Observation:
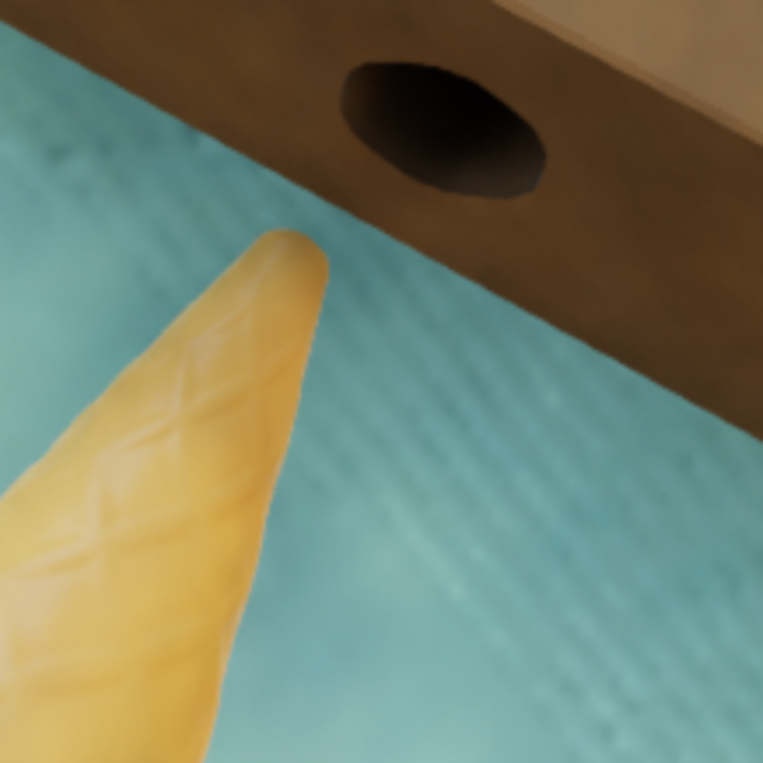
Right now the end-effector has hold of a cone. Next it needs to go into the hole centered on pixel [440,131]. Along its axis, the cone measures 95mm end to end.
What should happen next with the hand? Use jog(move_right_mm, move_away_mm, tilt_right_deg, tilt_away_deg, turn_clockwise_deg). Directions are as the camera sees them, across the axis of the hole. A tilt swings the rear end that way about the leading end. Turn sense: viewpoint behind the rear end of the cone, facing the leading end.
jog(4.9, -15.7, 2, -4, 0)
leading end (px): (304, 238)
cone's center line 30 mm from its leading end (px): (98, 601)
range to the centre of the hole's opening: 13.1 cm
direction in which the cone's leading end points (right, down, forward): [0.52, -0.78, 0.36]
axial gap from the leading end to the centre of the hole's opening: 4 mm
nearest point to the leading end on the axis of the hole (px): (419, 173)
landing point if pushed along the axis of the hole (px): (323, 200)
